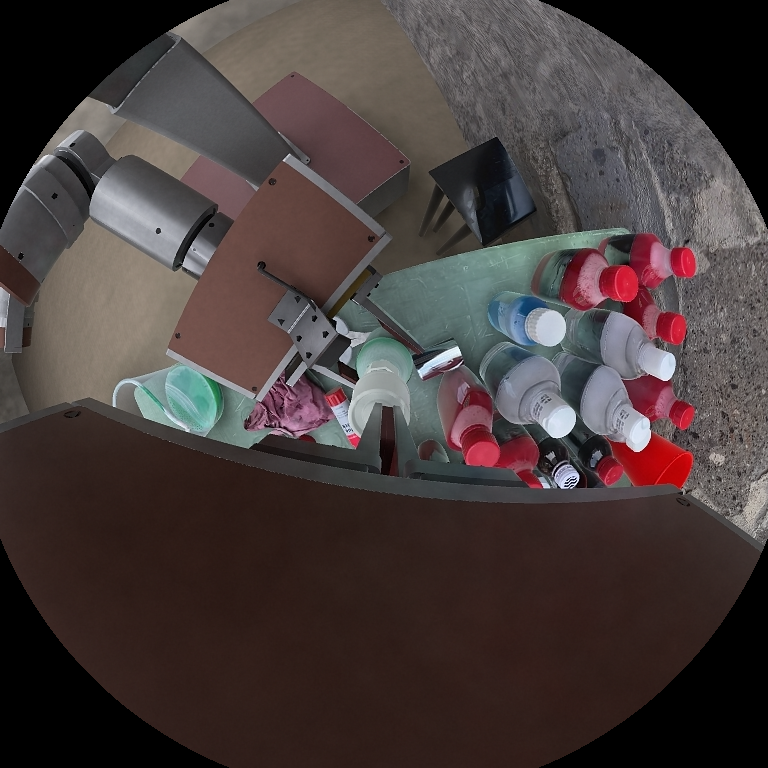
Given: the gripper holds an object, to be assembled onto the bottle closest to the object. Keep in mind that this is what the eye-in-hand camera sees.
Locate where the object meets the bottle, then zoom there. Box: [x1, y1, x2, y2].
[340, 340, 440, 440]
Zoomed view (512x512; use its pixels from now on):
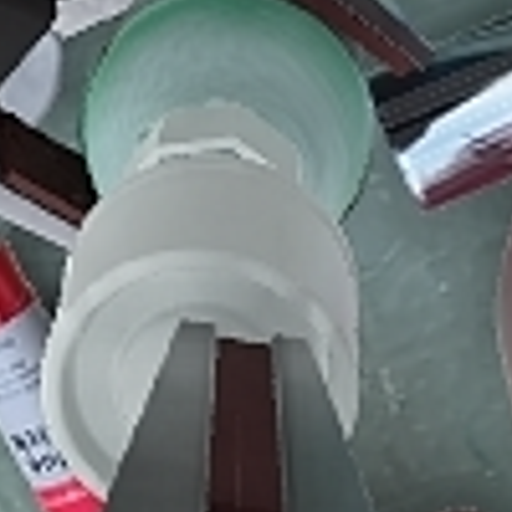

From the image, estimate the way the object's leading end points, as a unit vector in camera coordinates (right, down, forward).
[0.04, -0.35, 0.94]

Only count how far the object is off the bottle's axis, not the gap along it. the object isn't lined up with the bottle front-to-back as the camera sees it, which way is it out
forward, toward the camera

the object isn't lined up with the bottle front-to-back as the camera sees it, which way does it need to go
back, away from the camera

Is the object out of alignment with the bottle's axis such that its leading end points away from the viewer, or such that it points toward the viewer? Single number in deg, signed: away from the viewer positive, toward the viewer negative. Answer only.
-1

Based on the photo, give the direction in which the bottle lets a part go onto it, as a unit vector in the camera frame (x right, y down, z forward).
[0.05, -0.33, 0.94]

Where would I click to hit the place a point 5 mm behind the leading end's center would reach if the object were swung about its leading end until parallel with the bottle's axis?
(208, 306)

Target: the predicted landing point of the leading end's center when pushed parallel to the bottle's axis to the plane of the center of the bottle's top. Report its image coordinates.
(225, 204)

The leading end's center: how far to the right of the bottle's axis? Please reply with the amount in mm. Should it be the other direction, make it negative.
+2

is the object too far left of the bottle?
no

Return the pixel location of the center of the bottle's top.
(208, 232)

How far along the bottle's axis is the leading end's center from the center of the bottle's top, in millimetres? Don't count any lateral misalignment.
28 mm
